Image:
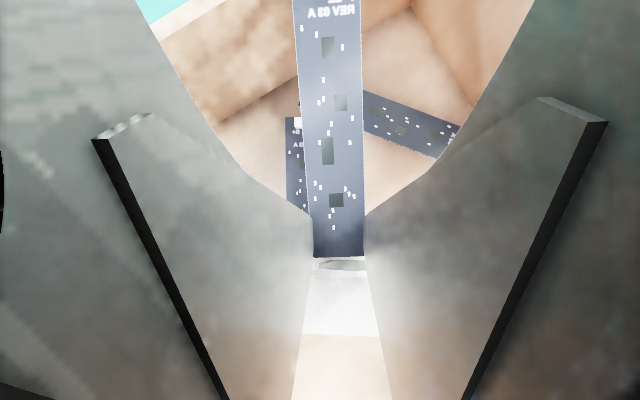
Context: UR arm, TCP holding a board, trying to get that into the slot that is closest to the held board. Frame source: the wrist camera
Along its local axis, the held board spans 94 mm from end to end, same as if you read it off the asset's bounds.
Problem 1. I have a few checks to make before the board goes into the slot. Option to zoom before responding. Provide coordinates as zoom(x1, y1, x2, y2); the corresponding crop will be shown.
zoom(190, 80, 500, 390)
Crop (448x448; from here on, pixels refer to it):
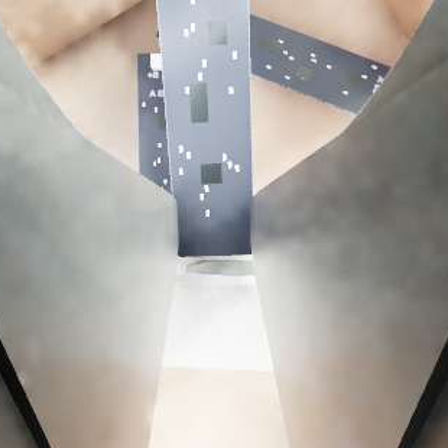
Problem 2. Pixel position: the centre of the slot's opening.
(243, 268)
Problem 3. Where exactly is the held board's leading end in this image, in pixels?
(215, 255)
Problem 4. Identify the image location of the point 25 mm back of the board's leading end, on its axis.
(210, 161)
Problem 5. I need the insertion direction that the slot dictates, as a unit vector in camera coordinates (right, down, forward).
[0.00, 0.94, 0.33]
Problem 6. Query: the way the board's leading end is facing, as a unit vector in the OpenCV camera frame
[0.06, 0.96, 0.29]
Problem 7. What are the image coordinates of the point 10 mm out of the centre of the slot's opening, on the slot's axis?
(245, 232)
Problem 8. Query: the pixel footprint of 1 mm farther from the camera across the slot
2.1
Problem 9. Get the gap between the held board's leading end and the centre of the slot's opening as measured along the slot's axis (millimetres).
2.7
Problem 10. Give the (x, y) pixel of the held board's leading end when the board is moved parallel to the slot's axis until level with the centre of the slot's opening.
(215, 264)
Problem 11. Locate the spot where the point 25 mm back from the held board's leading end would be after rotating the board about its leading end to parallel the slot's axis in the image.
(218, 162)
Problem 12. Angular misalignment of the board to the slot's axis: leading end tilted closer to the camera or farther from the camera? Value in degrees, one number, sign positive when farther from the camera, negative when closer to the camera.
-2
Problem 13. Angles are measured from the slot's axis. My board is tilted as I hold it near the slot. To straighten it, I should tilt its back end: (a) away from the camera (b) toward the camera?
b
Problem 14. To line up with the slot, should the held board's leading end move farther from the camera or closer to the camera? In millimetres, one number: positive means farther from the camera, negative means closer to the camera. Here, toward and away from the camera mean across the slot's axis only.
-1.0
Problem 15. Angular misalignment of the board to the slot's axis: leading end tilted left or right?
right
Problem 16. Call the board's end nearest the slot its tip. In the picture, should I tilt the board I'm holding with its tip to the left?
Yes
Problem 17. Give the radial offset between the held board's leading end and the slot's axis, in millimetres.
7.3
